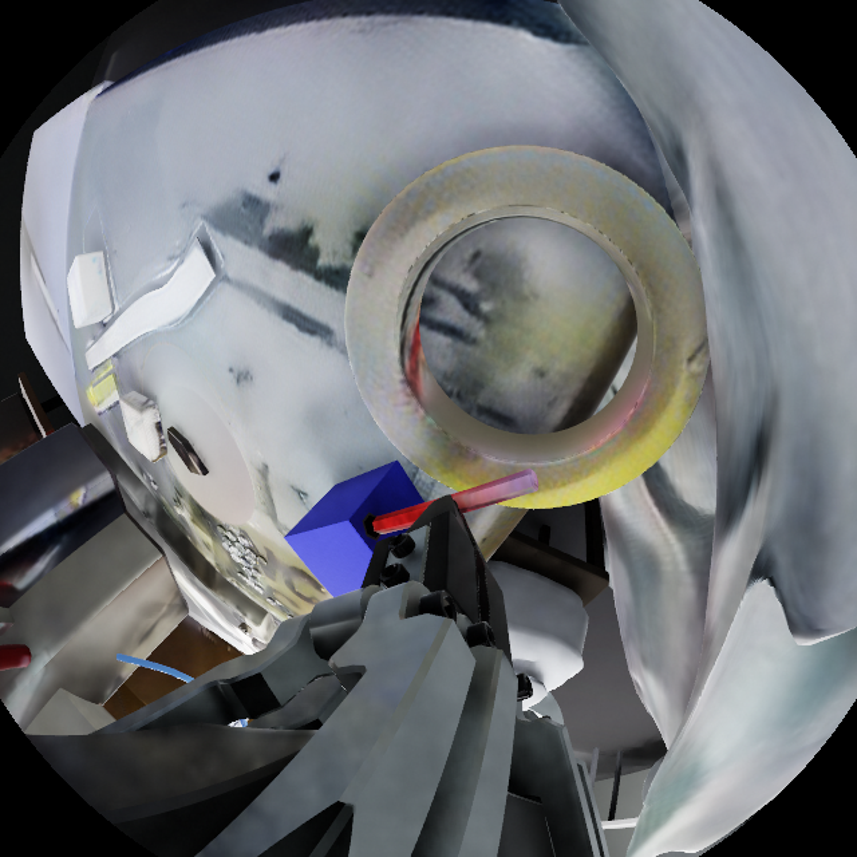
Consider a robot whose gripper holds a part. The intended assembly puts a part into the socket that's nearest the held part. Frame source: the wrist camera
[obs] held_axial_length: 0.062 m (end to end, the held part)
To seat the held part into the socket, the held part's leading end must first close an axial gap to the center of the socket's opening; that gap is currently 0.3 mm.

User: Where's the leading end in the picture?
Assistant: [377, 525]
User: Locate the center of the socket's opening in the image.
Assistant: [372, 526]
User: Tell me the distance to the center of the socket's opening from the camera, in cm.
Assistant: 13.2 cm
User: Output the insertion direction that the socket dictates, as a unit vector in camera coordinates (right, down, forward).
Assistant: [-0.80, 0.35, 0.48]
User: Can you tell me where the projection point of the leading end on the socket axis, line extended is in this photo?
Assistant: [373, 526]
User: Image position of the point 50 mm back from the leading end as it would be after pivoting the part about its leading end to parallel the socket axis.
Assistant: [497, 491]
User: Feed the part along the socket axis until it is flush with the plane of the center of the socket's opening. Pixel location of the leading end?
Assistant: [377, 525]
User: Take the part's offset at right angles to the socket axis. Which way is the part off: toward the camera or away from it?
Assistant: Away from the camera, 2.4 mm.
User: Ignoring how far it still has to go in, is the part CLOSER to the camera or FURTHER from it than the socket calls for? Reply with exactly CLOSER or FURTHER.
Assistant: FURTHER
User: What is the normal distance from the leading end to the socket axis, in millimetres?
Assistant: 2.4 mm
